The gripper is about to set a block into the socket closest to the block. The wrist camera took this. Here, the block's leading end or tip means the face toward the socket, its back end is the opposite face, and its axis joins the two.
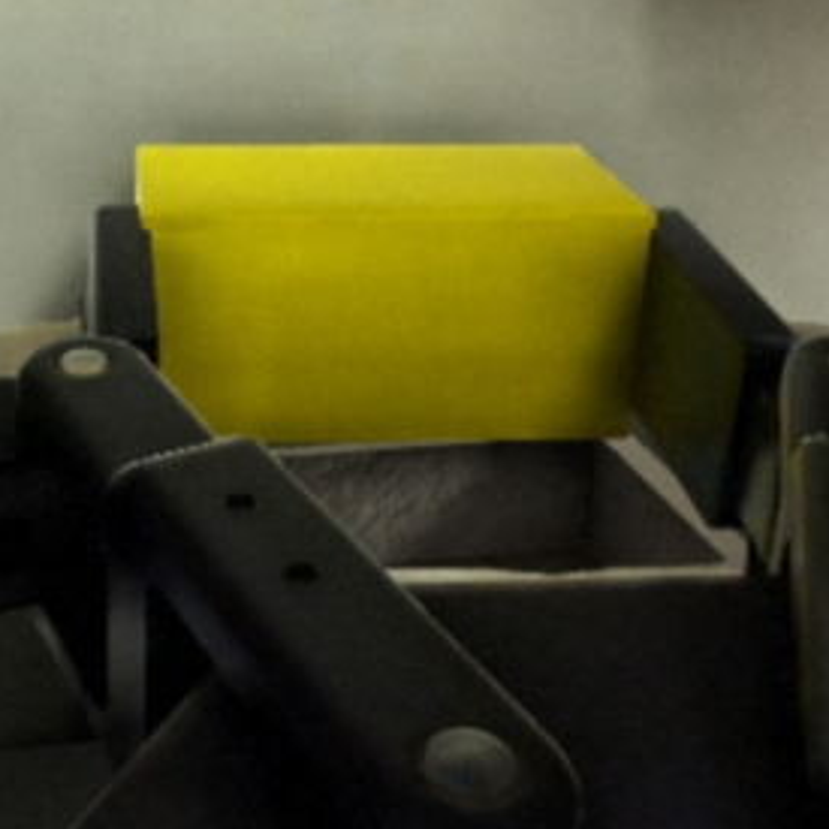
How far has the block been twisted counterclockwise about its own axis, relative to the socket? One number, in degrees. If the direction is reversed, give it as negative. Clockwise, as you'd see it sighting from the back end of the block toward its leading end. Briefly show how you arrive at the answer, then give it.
Across its leading end, its midline runs from (137, 392) to (590, 387)
Matched to the socket, that would run from (139, 404) to (580, 375)
So it's rolled about 7° clockwise
Answer: -7

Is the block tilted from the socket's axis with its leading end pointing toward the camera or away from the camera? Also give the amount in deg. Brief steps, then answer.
Leading end at (365, 390)
20 mm back along its center line: (374, 246)
If it were straight, that would be at (373, 244)
The difference has a component of 1.7 px toward the camera
At about 2.48 px/mm, that's 1.7 / 2.48 = 0.7 mm
Its back end leans asin(0.7 / 20) = 2° that way, so its leading end points away from the camera
Answer: 2° away

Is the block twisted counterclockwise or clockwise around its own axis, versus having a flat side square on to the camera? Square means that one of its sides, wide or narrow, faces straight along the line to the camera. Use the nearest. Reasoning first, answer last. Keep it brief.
Across its leading end, its midline runs from (137, 392) to (590, 387)
Square to the camera, that would run from (141, 372) to (601, 408)
So it's rolled about 12° counterclockwise
Answer: counterclockwise

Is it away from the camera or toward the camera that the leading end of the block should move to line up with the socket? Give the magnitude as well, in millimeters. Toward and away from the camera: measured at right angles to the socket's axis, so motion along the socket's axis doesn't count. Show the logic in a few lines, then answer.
Leading end at (365, 390), socket at (415, 511)
Gap along the axis ≈ 9.7 mm
Pushed straight in, it lands at (362, 457)
Its miss has a component of 48.6 px away from the camera
Scale that way ≈ 3.71 px/mm
Offset = 48.6 / 3.71 = 13.1 mm
Answer: 13.1 mm toward
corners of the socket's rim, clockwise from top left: (138, 466), (597, 433), (728, 561), (181, 610)
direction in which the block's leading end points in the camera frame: [-0.01, 0.95, 0.32]
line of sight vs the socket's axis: 61°
